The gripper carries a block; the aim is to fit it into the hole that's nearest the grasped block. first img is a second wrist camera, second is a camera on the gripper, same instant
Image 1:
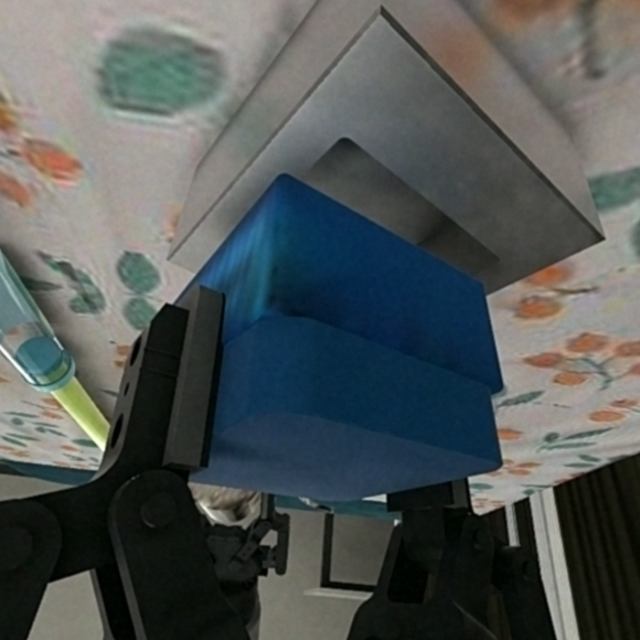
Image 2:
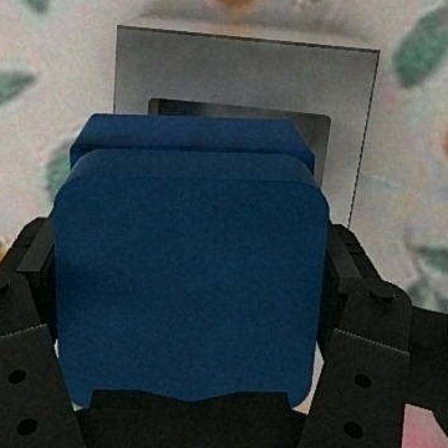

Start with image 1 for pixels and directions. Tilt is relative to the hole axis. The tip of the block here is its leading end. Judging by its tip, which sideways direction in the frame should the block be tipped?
Right

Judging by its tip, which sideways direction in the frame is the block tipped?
Left

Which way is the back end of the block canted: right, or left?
It's canted right.

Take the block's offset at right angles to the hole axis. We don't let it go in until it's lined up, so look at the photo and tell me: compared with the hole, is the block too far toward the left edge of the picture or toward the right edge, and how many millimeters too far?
Toward the left edge, 9.6 mm

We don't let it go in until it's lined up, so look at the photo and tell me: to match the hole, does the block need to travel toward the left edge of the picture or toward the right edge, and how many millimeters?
Toward the right edge, 9.6 mm

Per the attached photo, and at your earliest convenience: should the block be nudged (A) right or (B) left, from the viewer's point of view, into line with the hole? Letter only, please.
A

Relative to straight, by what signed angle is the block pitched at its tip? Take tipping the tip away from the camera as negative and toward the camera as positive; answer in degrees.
+2°

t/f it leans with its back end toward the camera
false

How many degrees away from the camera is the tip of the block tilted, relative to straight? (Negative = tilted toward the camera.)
-2°

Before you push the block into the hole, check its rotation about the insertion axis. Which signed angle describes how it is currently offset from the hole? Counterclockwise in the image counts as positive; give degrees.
+3°

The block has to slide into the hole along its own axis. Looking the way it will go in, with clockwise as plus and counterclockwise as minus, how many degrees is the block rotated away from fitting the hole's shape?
-3°

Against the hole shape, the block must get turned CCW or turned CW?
CW

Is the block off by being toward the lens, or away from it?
Toward the lens, 10.2 mm.

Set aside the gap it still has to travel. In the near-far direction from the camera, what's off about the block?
It's too near the camera.

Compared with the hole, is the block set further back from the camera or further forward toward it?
Further forward
